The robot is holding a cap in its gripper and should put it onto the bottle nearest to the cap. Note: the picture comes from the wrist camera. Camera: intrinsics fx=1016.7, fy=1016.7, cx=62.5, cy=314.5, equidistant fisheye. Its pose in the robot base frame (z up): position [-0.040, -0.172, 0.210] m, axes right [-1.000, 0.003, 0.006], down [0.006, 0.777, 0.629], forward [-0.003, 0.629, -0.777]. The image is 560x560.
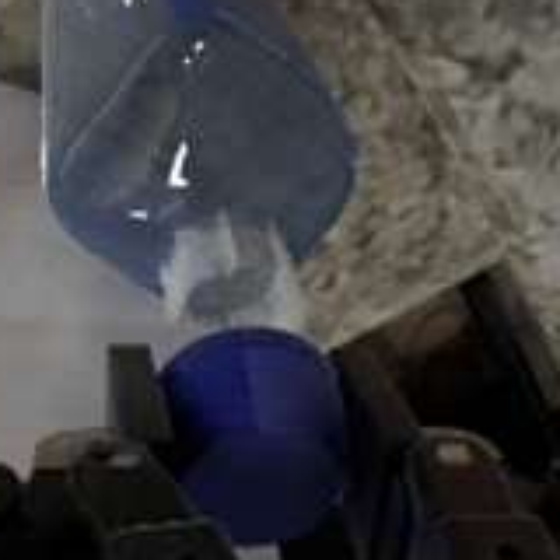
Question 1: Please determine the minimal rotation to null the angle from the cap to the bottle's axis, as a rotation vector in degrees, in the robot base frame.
[-2, -1, 0]

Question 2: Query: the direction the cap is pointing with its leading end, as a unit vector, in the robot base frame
[-0.01, 0.04, -1.00]

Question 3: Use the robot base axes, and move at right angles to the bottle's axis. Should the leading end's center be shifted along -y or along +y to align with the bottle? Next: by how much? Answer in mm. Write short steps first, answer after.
Move right ≈ 2.3 mm, along [-0.97, -0.26, 0.00]
Move to the far side ≈ 4.7 mm, along [-0.26, 0.97, 0.00]
y: 2.3 × -0.26 + 4.7 × 0.97 = 4.0 mm
=> 4.0 mm +y

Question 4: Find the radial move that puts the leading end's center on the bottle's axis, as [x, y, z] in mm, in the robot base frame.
[-3.4, 4.0, 0.0]

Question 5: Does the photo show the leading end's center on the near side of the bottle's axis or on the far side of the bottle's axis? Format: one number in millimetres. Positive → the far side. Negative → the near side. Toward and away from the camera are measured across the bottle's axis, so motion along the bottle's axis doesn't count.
-4.7

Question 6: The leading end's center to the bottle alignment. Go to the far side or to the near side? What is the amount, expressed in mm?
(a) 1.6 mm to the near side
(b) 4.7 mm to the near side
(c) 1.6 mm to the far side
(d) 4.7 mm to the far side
d

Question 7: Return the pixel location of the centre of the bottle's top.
(238,316)

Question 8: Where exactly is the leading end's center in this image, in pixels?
(242,399)

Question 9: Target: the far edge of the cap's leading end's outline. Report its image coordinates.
(256,464)

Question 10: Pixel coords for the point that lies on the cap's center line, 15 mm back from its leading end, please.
(254,463)

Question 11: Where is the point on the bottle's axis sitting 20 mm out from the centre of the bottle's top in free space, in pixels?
(254,389)

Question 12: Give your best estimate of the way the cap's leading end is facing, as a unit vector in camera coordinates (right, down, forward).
[0.01, -0.60, 0.80]

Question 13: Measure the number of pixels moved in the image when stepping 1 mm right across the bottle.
5.3

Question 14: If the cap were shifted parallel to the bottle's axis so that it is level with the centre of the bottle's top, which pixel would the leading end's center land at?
(222,299)
